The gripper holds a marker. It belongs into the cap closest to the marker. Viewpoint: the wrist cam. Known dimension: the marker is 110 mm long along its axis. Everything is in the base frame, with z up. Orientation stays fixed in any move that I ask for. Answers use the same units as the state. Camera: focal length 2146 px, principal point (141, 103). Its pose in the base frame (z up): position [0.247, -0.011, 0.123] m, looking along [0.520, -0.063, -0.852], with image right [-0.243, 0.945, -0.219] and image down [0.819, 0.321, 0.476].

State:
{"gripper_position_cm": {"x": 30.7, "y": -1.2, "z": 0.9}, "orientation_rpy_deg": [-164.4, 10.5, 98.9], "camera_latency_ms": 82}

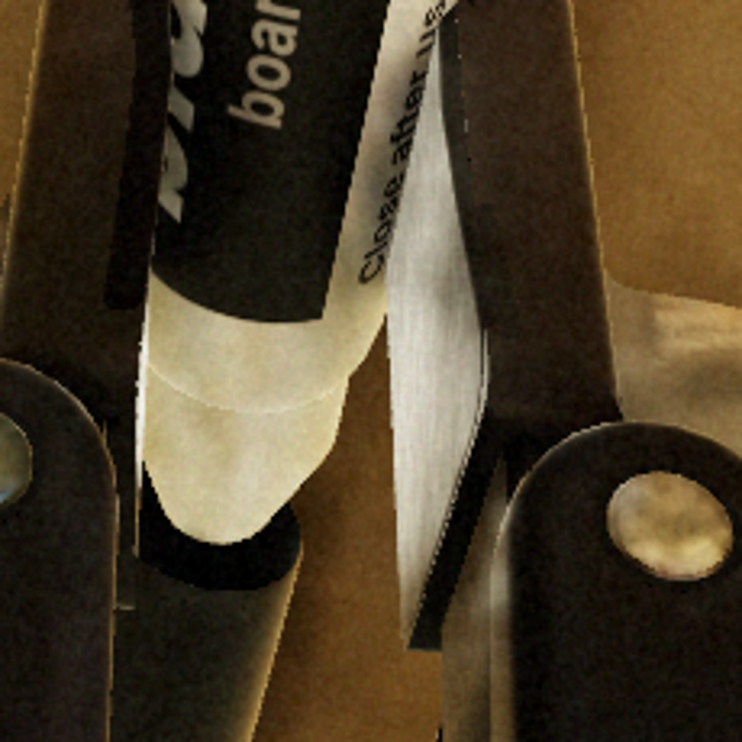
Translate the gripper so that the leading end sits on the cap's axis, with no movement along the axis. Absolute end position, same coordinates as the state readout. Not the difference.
{"x": 30.7, "y": -1.2, "z": 0.4}
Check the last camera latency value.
82 ms
